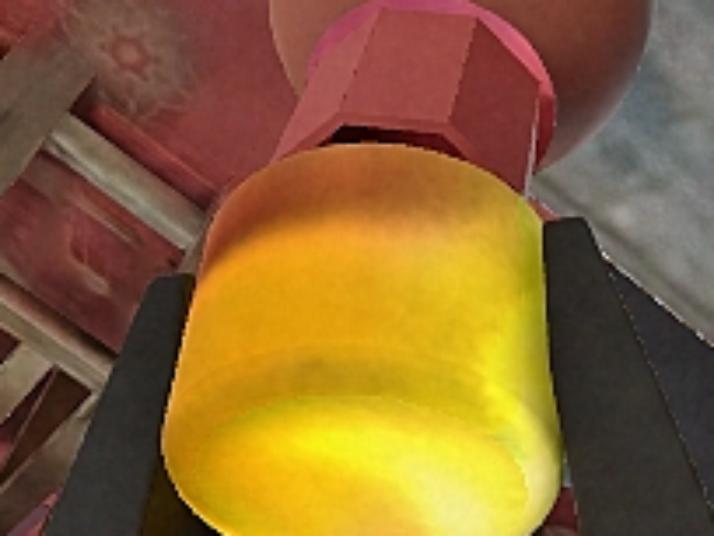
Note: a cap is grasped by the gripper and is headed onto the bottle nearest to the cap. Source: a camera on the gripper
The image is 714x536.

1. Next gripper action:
Tilt the cap's tail end 8.5° to the left and 6.2° toward the viewer, pivoting on its leading end. Shift the cap 2.6 mm away from the viewer. Then push it straight on.
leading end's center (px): (382, 260)
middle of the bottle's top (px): (392, 224)
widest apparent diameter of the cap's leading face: 336 px
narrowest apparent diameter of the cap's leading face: 229 px
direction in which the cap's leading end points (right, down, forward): [0.10, -0.73, 0.68]
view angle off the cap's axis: 47.4°
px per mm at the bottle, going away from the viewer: 7.4
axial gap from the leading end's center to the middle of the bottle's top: 9.0 mm
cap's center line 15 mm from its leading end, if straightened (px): (349, 366)
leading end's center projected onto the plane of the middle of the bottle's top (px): (398, 206)
